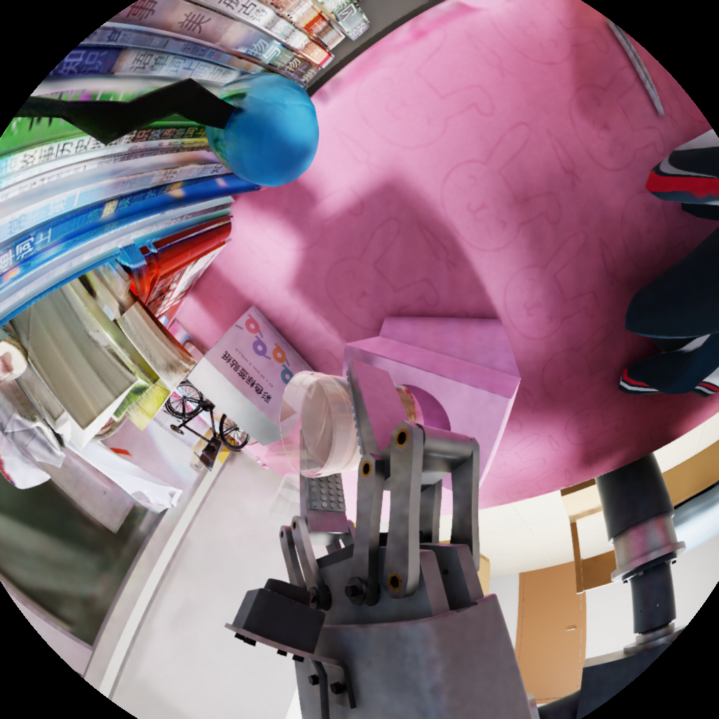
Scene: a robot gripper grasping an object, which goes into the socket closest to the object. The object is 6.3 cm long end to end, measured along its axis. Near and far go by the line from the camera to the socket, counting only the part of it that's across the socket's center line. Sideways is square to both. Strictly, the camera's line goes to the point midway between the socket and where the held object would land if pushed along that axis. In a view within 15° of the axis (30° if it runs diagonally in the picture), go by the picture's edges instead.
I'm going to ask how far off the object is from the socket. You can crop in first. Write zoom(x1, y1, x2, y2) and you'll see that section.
zoom(250, 310, 470, 530)
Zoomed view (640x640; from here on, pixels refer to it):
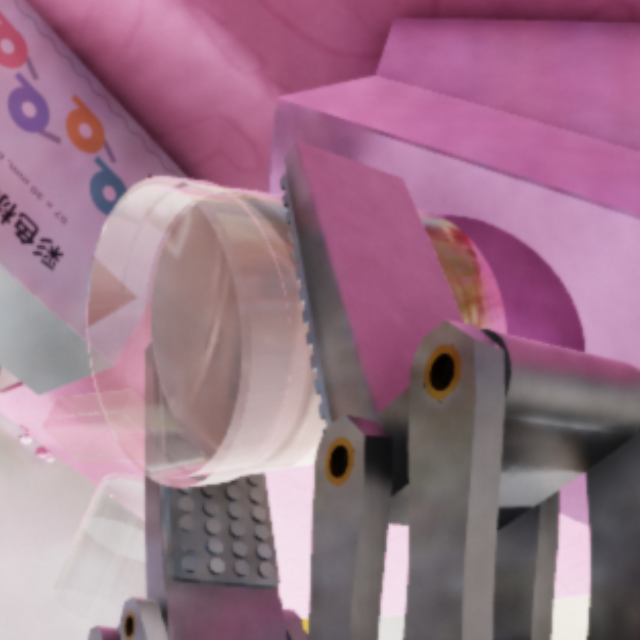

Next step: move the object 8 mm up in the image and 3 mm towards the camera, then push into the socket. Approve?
No. That move goes the wrong way. Swing the object's rear end 22 degrees down in the image, pivoting on its leading end. Move the object 8 mm down in the image and 3 mm towards the camera. Then guide it straight in.

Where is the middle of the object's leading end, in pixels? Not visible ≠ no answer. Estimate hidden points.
(409, 325)

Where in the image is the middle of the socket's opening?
(465, 329)

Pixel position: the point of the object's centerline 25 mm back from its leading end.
(322, 328)

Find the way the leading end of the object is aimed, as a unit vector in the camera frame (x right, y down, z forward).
[0.76, 0.12, 0.63]

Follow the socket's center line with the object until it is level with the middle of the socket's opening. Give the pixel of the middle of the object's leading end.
(435, 307)

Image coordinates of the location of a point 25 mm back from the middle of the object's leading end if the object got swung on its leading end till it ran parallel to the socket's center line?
(342, 370)
